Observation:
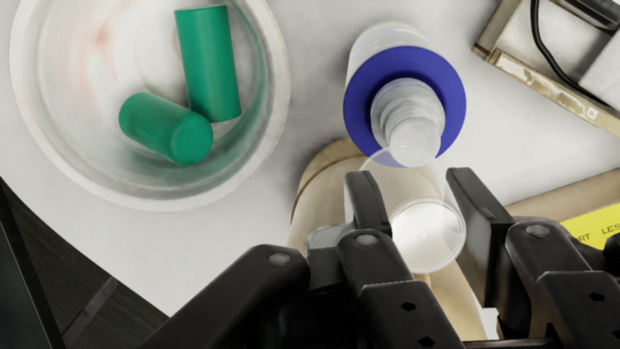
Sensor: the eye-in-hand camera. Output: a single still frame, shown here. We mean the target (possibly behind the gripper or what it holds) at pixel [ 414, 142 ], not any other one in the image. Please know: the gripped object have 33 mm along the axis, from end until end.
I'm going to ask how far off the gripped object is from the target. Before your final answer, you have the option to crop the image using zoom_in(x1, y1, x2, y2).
zoom_in(320, 80, 530, 290)
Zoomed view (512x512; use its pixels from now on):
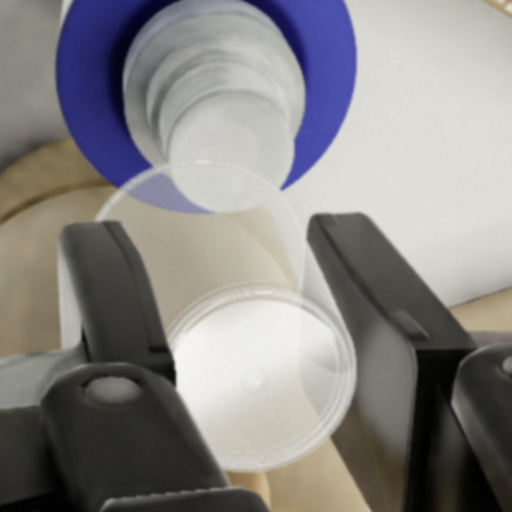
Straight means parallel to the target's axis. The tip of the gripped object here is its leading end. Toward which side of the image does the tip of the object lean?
Left
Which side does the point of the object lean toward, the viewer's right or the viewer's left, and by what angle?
The viewer's left, 7°
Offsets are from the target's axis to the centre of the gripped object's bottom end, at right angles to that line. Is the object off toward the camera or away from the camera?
away from the camera
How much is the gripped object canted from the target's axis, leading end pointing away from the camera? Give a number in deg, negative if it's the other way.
-3
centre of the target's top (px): (230, 153)
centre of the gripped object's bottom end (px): (193, 265)
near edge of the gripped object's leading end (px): (169, 160)
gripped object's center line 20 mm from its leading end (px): (228, 330)
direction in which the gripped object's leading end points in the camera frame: [-0.05, -0.33, 0.94]
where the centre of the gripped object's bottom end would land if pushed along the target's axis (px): (182, 198)
